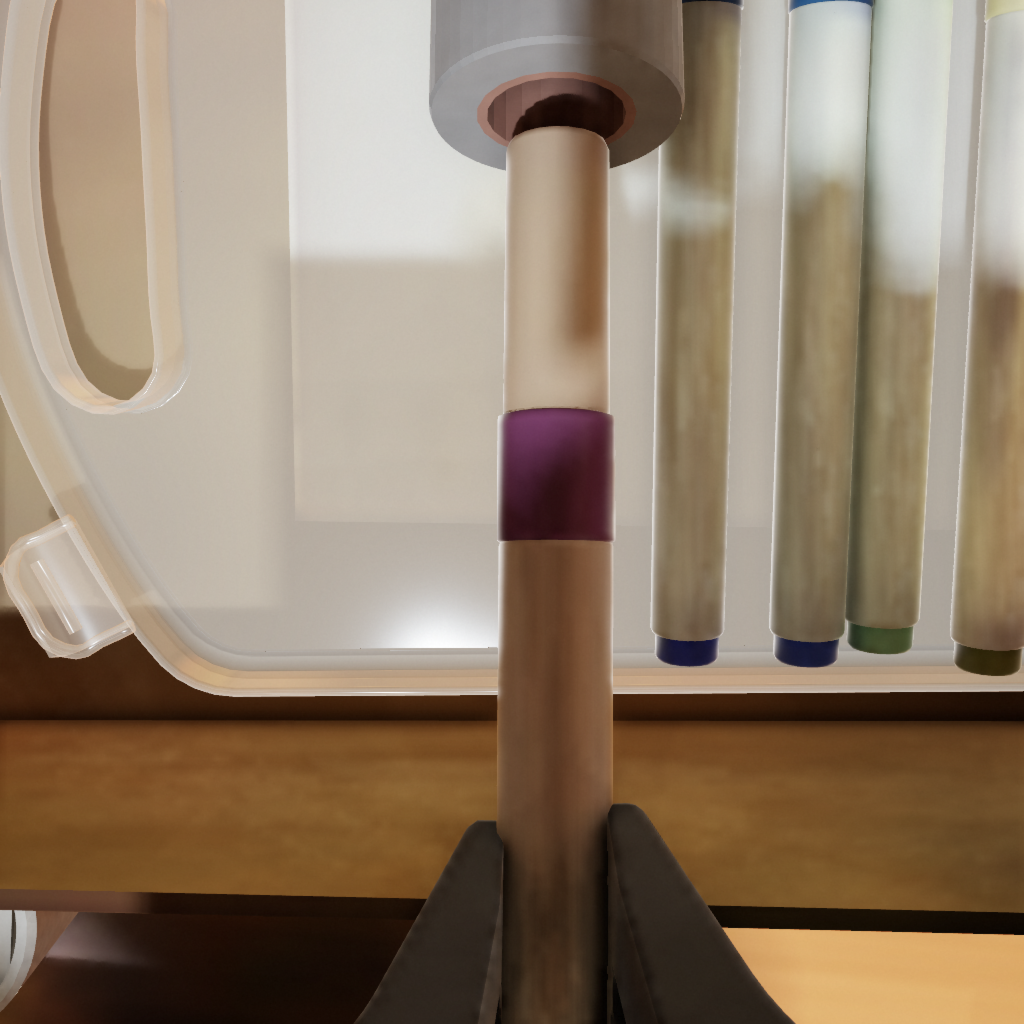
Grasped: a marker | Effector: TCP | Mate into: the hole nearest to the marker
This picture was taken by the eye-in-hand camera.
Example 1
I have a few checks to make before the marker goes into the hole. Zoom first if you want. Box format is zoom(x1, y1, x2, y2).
zoom(410, 0, 990, 580)
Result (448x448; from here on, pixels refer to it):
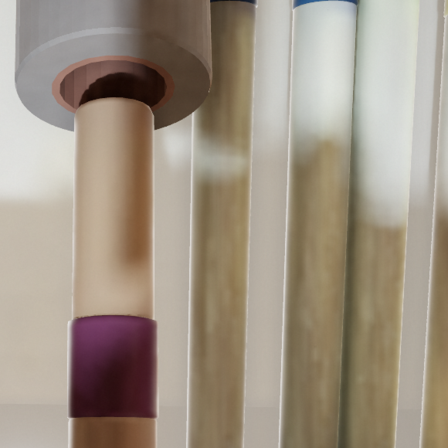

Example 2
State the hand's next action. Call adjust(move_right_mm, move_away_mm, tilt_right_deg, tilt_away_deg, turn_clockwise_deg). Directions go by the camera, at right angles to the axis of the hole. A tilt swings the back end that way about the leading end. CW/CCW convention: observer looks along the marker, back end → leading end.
adjust(-0.1, 0.7, 0, -7, 0)

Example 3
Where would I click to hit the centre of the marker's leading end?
(113, 109)

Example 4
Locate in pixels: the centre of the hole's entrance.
(112, 89)

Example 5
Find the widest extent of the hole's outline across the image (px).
107 px

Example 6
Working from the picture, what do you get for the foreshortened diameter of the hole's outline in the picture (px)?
56 px

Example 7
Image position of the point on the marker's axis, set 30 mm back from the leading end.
(112, 352)

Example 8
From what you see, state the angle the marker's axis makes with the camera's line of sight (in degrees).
68 degrees

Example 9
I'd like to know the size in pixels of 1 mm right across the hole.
8.1

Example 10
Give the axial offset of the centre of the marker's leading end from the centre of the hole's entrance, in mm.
3.1 mm

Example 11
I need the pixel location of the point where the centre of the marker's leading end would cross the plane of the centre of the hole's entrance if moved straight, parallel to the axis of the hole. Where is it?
(113, 86)

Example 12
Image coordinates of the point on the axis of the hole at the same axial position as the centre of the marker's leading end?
(113, 112)
